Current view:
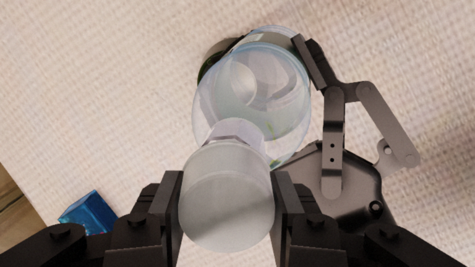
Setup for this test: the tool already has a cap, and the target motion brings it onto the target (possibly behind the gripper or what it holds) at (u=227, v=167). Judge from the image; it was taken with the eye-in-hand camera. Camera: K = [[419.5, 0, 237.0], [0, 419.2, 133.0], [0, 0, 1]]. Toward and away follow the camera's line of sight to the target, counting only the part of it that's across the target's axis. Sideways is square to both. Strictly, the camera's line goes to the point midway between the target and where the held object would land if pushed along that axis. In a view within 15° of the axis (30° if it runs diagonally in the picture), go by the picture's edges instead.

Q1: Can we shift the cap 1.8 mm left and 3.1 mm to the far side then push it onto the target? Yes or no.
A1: No. That move goes the wrong way. Swing the cap's back end 11.0 degrees left, pivoting on its leading end. Shift the cap 1.8 mm left and 3.1 mm to the near side. Then guide it straight on.
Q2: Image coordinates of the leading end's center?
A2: [226, 181]
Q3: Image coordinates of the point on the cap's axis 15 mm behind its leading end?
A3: [226, 204]
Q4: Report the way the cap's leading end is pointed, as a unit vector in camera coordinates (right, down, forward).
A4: [-0.02, -0.41, 0.91]
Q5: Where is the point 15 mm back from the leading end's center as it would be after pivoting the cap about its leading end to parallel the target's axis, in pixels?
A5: [218, 201]
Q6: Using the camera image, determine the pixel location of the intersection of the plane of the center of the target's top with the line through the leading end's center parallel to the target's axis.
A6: [229, 175]
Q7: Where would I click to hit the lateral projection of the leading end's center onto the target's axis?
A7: [225, 172]
